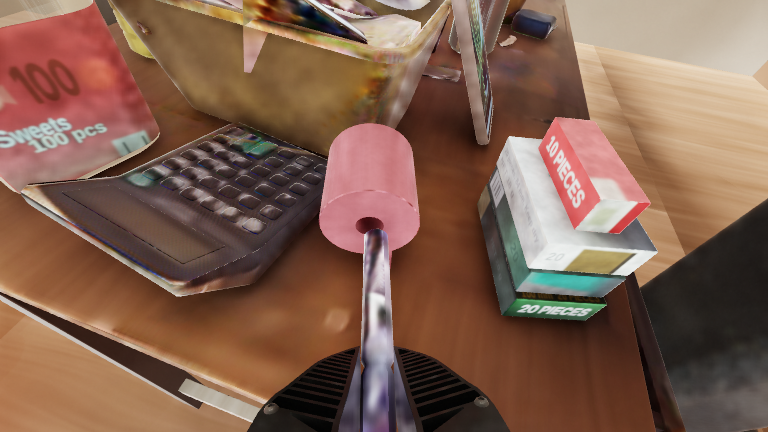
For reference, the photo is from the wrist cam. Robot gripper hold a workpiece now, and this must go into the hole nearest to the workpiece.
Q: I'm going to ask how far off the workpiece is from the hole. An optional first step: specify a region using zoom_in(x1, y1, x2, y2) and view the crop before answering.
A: zoom_in(310, 190, 430, 310)
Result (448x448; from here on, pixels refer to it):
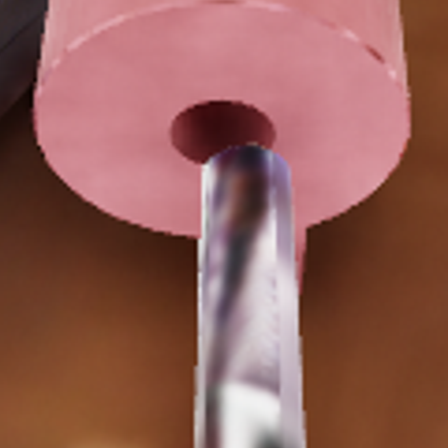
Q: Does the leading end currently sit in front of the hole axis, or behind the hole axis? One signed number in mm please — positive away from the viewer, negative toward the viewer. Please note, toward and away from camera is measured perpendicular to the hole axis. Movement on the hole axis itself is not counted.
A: +3.9
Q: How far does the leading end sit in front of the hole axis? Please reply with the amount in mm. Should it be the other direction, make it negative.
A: -3.9
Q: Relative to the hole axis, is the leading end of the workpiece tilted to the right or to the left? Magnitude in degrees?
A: Left, 0.7°
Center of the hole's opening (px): (222, 134)
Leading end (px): (246, 161)
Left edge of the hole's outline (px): (168, 134)
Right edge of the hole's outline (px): (276, 135)
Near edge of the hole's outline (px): (222, 100)
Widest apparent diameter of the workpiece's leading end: 74 px
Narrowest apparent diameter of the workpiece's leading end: 46 px
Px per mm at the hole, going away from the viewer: 4.2
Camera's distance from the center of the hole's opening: 17.9 cm
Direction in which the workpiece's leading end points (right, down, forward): [-0.02, -0.75, 0.66]
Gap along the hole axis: 1.8 mm
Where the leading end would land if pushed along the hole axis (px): (247, 151)
